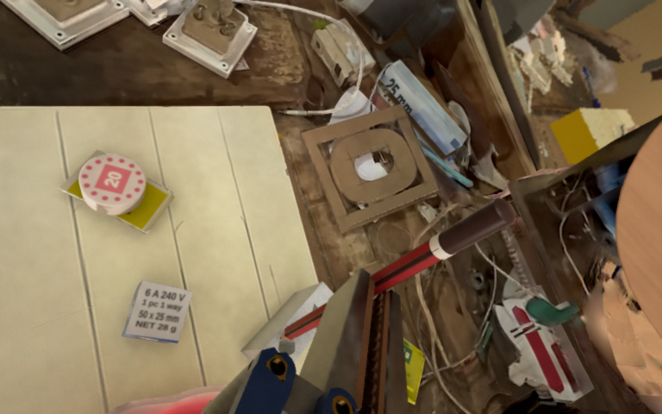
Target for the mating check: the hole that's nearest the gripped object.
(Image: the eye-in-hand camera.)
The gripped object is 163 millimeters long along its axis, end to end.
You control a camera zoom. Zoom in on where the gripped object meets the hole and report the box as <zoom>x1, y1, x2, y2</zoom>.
<zoom>240, 290, 340, 390</zoom>
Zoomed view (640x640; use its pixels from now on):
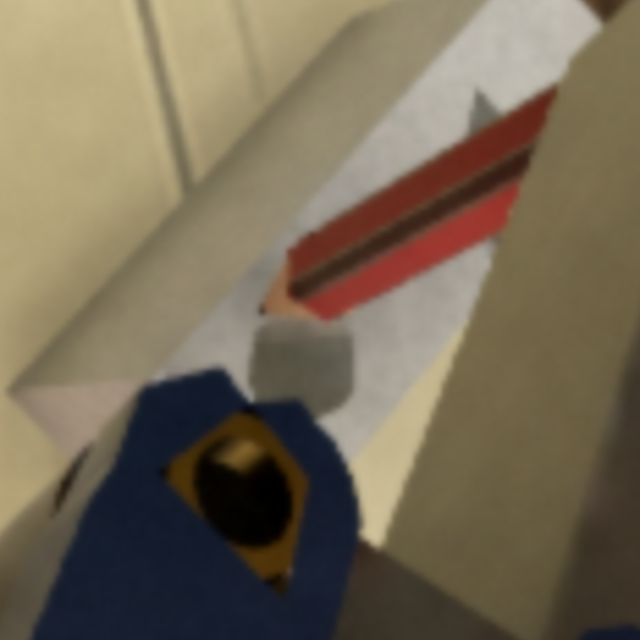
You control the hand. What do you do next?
Tilt the gripped object's back end 9° toward the bottom of the picture and 2° toward the viewer, pivoting on its leading end. Move the gripped object 4.9 mm toward the bottom of the picture and 4.2 mm away from the viewer. Then push it straight in.
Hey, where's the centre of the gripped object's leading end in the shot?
(260, 311)
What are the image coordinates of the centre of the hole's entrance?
(303, 363)
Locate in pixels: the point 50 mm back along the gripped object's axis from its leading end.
(505, 172)
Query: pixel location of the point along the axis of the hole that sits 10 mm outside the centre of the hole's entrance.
(343, 359)
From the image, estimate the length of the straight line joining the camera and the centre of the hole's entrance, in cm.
24.1 cm
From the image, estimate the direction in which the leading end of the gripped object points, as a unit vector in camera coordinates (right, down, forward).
[-0.47, 0.47, 0.75]
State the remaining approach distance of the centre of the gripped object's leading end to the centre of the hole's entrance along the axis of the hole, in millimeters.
0.9 mm
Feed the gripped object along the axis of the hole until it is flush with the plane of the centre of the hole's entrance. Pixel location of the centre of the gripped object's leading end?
(256, 312)
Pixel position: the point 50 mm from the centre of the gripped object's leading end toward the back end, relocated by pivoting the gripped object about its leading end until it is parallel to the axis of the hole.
(493, 279)
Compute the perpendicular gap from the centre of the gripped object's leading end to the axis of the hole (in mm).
6.4 mm
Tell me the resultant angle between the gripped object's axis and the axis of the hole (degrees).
9°
